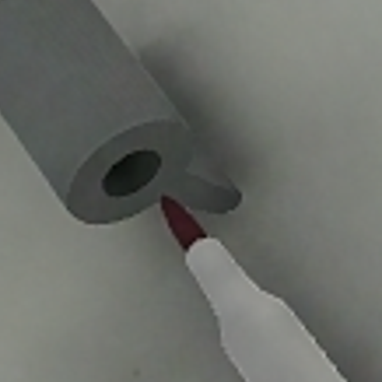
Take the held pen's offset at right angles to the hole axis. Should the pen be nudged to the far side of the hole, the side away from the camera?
Yes
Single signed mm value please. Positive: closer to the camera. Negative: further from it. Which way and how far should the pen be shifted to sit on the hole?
-5.2
